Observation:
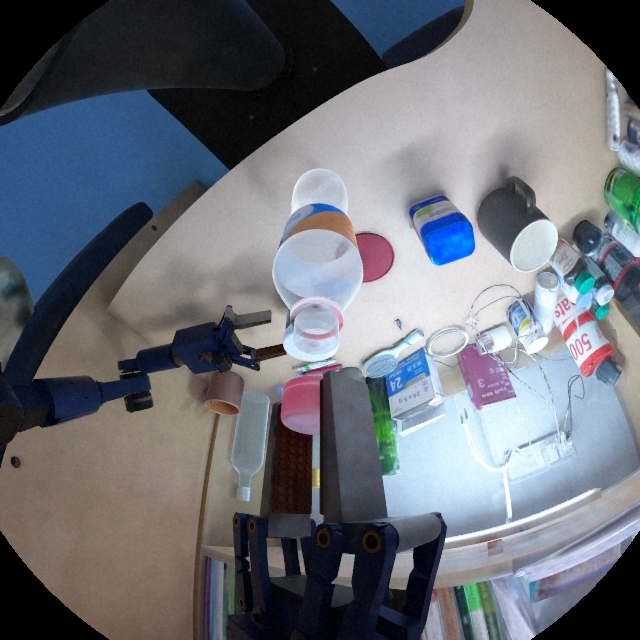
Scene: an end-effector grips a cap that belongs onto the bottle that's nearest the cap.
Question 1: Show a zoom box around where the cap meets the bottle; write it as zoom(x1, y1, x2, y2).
zoom(220, 270, 400, 450)
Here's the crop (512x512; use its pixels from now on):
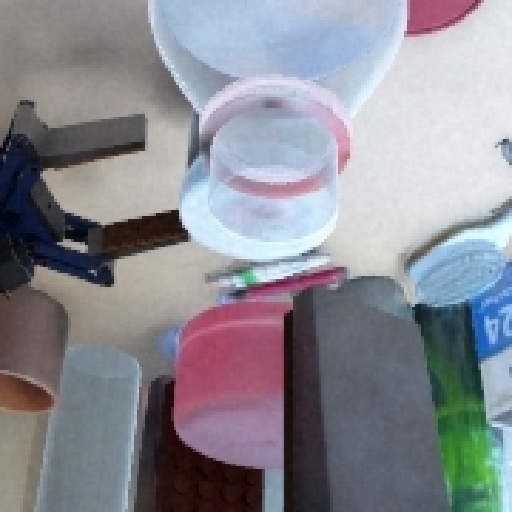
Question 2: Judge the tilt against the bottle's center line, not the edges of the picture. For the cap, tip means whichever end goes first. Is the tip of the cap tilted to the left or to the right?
The tip is tilted to the right.
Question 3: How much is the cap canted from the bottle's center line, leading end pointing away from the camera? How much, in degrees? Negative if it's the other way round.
1
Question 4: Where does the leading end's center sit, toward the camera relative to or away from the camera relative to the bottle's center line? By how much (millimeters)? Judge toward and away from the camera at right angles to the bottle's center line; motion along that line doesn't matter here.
Toward, 4.4 mm
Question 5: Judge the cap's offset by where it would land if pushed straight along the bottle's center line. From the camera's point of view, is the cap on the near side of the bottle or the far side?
The near side.
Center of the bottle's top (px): [273, 207]
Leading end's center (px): [275, 348]
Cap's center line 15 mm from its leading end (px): [269, 431]
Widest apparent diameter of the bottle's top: 133 px
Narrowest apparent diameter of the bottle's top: 81 px
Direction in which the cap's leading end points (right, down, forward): [0.05, -0.72, 0.69]
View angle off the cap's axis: 62°
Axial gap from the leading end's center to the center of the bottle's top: 33.2 mm
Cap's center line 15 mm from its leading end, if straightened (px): [273, 431]
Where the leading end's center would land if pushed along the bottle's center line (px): [277, 193]
